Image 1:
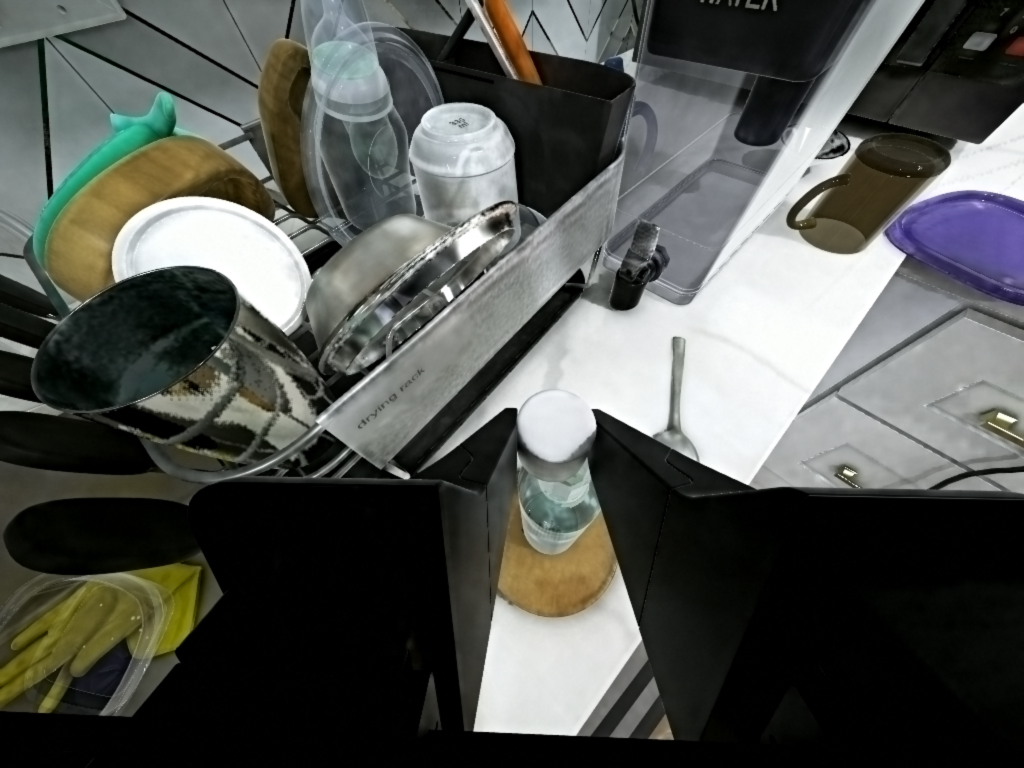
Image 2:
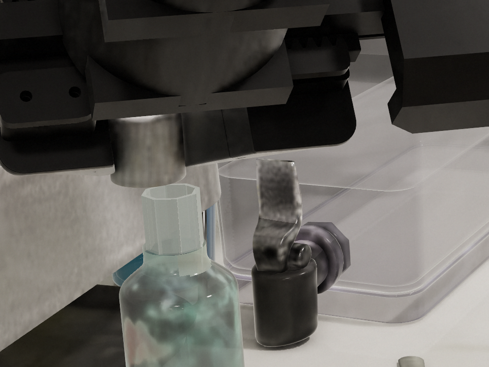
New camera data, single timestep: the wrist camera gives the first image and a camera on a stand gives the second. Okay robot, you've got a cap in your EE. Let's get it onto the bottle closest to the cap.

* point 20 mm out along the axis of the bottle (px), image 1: (575,442)
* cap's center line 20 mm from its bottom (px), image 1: (556,424)
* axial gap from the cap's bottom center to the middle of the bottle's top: 4.2 mm
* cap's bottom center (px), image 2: (148,177)
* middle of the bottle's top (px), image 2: (170,191)
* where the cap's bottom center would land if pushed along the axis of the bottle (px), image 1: (550,451)
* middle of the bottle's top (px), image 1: (568,463)
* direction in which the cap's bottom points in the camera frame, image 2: [0.05, 0.96, 0.29]
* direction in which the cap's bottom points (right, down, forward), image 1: [0.04, 0.50, 0.86]
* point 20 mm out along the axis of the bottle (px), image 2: (165,127)
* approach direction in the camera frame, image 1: [0.05, 0.52, 0.86]
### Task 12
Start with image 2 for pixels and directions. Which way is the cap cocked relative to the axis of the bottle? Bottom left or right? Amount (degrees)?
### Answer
left, 1 degree
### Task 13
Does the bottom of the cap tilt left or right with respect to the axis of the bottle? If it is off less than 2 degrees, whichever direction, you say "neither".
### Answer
neither
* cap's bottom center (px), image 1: (551,447)
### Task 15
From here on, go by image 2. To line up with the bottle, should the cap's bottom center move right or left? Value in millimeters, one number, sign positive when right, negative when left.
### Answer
6.3
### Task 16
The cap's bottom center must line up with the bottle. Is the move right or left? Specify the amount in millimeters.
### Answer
right, 6.3 mm
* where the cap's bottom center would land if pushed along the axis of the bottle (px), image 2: (149,190)
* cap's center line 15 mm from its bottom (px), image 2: (144,129)
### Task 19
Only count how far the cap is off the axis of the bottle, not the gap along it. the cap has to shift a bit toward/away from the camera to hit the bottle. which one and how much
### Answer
toward, 3.2 mm
